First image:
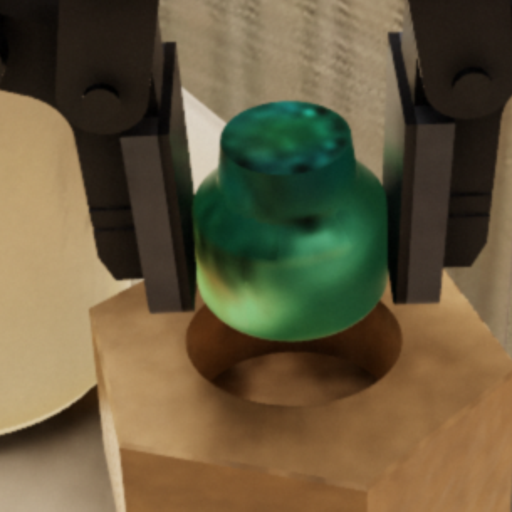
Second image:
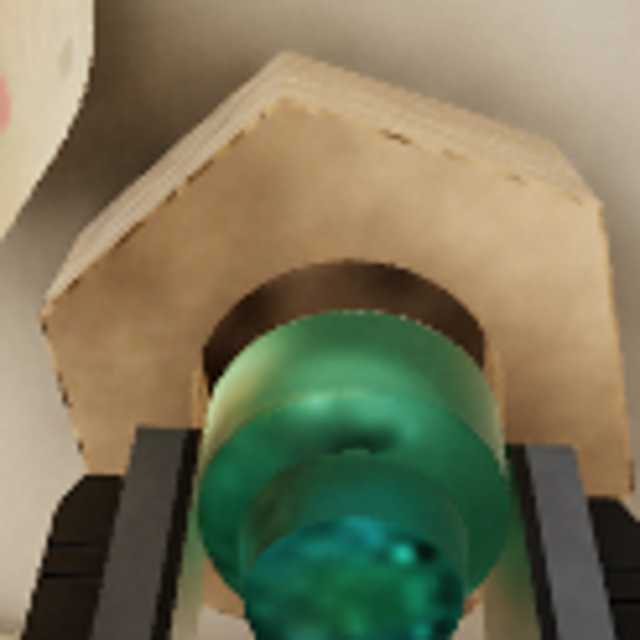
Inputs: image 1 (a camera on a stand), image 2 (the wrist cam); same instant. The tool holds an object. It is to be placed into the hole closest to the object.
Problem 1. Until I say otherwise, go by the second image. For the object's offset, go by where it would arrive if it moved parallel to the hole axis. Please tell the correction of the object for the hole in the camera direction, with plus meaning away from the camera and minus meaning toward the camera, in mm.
+1.8 mm

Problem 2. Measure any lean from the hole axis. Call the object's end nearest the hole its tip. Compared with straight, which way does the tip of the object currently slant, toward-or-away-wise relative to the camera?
Toward the camera

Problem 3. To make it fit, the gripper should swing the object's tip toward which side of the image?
Left

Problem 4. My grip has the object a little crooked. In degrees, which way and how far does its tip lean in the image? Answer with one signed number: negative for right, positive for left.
-3°
